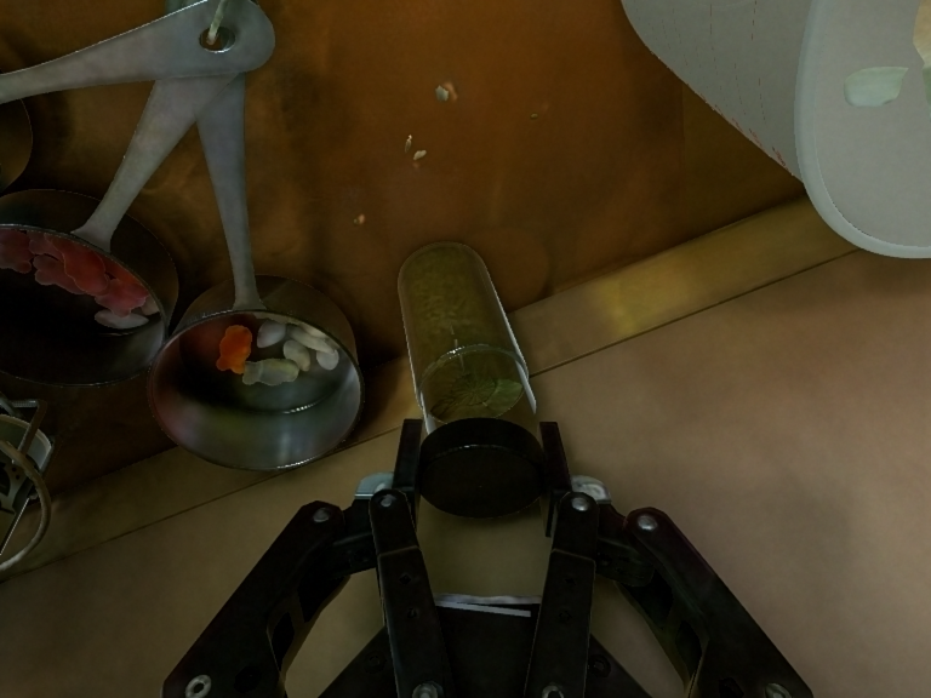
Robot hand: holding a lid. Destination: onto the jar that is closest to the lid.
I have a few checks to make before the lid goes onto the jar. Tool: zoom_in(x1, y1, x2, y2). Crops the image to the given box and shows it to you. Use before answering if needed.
zoom_in(320, 280, 580, 540)
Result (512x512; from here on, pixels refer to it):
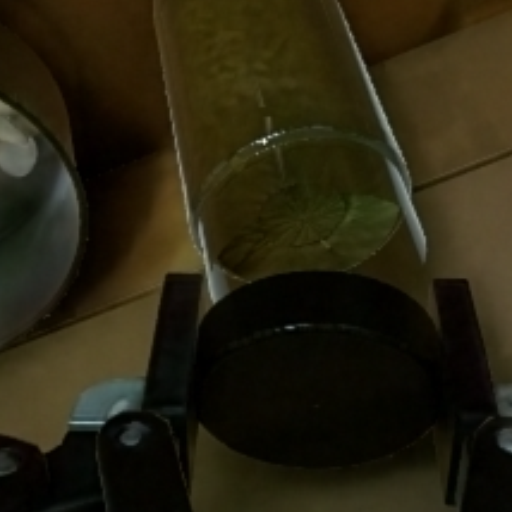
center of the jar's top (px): (304, 220)
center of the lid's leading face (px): (316, 347)
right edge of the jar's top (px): (399, 194)
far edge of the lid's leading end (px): (334, 413)
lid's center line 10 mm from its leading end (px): (317, 393)
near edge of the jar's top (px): (286, 152)
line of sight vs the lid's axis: 54°
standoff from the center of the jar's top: 19.1 mm
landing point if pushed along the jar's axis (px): (295, 269)
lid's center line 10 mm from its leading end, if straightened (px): (328, 393)
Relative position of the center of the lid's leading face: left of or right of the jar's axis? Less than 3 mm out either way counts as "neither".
left
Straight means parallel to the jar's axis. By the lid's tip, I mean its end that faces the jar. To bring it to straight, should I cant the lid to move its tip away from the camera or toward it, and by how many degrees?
Tip toward the camera, 2°
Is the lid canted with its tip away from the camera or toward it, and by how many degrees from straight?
Tip away from the camera, 2°
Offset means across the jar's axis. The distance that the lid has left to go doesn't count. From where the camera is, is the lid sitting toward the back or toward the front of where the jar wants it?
back
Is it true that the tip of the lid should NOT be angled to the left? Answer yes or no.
no
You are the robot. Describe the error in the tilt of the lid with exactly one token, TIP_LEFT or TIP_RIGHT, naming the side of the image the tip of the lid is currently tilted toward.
TIP_RIGHT
